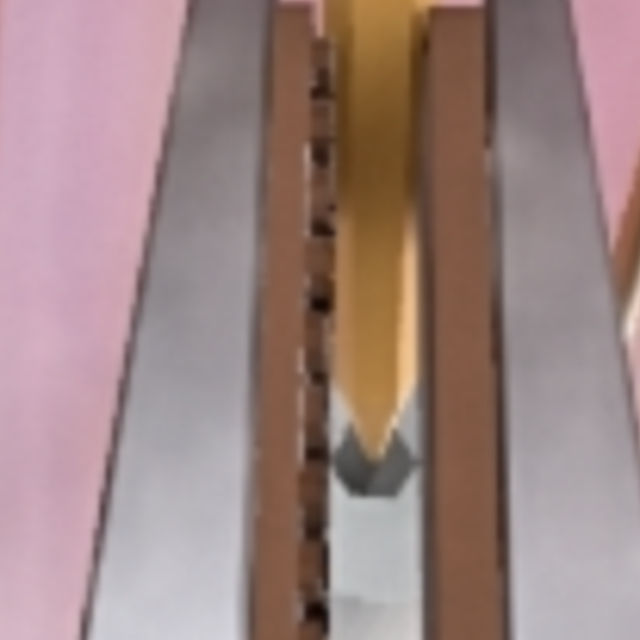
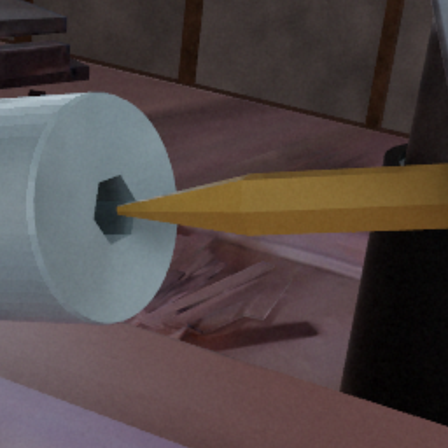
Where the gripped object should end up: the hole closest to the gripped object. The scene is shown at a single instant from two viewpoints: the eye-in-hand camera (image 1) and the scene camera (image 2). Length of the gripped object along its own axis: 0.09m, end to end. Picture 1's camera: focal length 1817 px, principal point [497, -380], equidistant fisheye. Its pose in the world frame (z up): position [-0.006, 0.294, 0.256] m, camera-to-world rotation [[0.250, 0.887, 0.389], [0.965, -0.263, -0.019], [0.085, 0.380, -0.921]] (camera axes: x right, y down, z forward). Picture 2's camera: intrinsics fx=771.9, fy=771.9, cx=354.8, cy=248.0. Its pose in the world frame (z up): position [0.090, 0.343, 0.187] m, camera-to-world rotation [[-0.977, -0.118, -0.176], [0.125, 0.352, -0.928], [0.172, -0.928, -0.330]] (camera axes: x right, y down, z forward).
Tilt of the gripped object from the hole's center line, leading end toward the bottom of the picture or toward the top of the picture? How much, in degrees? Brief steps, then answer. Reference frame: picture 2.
Leading end at [118, 210]
30 mm back along its center line: [411, 197]
If it were straight, that would be at [401, 206]
The difference has a component of 9.2 px toward the top of the picture
At about 10.85 px/mm, that's 9.2 / 10.85 = 0.8 mm
Its back end leans asin(0.8 / 30) = 2° that way, so its leading end points toward the bottom of the picture
=> 2° down

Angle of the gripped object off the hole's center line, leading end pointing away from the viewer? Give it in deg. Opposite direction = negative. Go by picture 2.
-9
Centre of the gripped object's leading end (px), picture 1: [373, 457]
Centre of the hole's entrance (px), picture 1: [371, 460]
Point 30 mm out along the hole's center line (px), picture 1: [447, 264]
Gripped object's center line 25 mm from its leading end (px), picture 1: [375, 294]
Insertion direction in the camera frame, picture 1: [-0.22, 0.78, 0.59]
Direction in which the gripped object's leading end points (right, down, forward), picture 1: [-0.06, 0.80, 0.60]
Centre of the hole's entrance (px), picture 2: [115, 209]
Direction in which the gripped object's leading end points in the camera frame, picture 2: [-0.98, 0.03, 0.18]
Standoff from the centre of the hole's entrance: 0.4 mm
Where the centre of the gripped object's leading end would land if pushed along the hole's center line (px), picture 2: [115, 210]
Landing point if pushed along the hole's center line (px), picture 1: [372, 459]
